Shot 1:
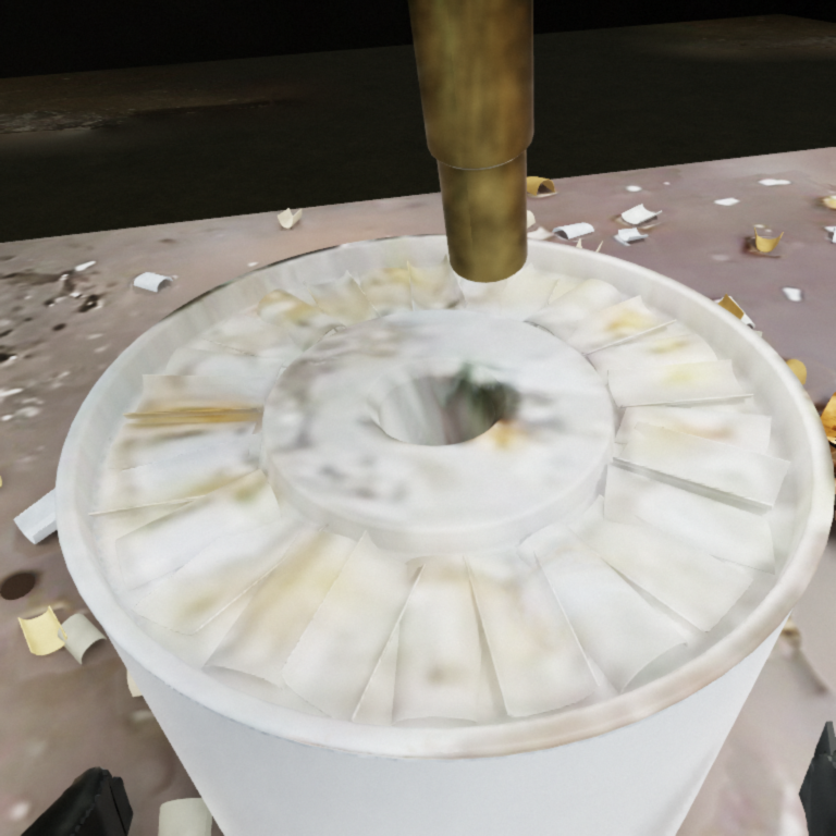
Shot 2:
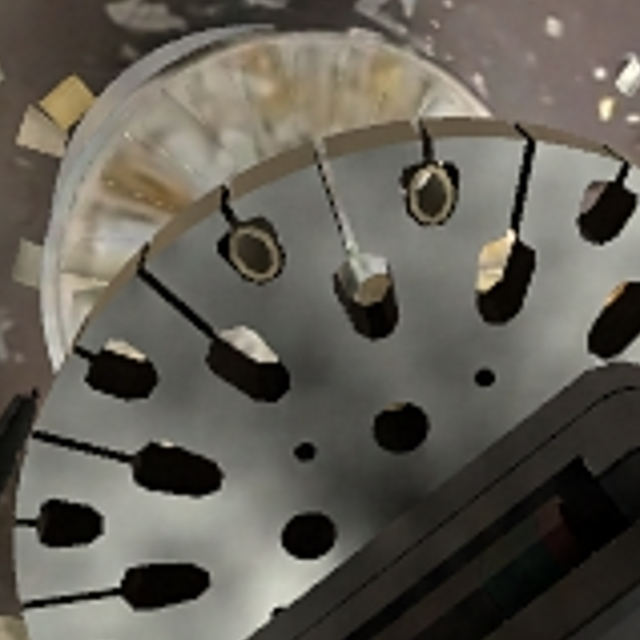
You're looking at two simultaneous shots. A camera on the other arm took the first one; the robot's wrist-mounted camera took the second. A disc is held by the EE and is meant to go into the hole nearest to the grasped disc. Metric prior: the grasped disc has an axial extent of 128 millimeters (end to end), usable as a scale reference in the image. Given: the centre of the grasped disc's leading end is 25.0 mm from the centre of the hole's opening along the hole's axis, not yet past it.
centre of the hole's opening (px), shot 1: [435, 398]
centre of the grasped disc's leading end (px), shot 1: [488, 257]
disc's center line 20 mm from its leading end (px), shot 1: [480, 150]
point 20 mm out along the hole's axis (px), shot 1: [432, 304]
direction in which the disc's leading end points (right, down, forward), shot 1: [0.13, 0.61, 0.78]
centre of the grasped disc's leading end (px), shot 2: [382, 297]
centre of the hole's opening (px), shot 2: [311, 279]
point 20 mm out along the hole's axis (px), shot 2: [330, 299]
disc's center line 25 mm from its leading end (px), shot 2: [395, 345]
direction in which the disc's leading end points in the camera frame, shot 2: [-0.13, -0.27, 0.95]
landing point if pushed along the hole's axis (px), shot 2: [354, 272]
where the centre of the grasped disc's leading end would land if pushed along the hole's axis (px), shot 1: [485, 376]

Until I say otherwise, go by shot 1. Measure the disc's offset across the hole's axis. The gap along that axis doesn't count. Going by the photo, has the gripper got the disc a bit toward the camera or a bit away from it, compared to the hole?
A bit away from the camera, 6.9 mm.

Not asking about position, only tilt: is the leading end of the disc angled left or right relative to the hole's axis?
right

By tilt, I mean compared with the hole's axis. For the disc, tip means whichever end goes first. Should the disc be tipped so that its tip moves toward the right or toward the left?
Its tip should move toward the left.

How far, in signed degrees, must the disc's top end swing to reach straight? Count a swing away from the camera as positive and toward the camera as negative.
+12°
